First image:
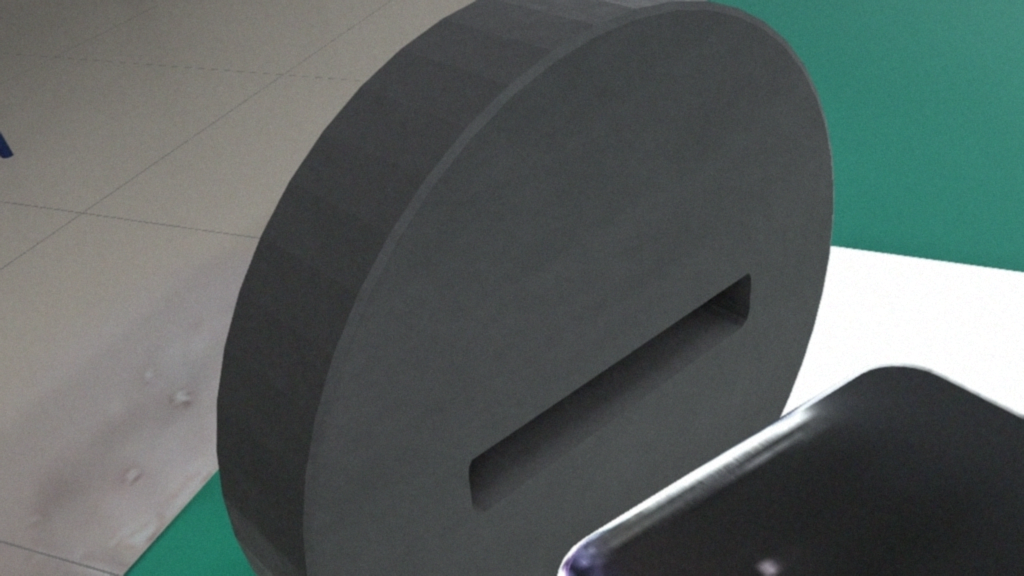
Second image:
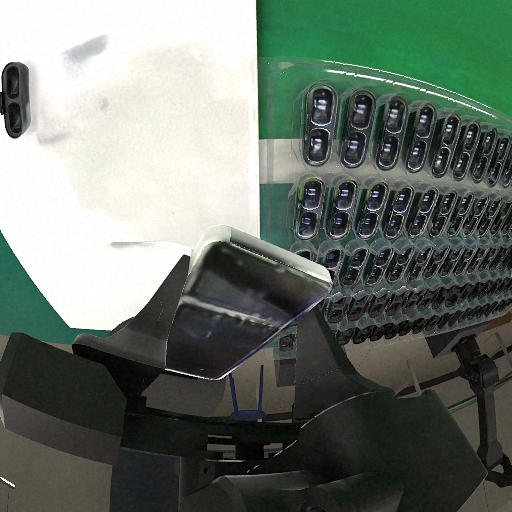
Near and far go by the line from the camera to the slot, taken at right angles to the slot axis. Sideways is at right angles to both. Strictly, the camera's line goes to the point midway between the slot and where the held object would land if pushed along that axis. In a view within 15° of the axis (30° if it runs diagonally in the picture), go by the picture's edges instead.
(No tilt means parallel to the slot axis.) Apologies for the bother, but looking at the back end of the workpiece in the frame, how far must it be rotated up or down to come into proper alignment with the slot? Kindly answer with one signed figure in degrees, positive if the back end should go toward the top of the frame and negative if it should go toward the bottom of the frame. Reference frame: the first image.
+4.8°

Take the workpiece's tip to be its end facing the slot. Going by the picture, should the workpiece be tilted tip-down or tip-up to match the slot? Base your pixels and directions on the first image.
tip-down

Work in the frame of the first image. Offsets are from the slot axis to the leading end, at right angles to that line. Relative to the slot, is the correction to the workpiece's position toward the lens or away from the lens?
Away from the lens

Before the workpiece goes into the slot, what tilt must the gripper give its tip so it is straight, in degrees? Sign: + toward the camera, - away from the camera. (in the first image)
+5.7°

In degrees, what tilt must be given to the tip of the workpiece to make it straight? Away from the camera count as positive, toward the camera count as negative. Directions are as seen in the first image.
-5.7°
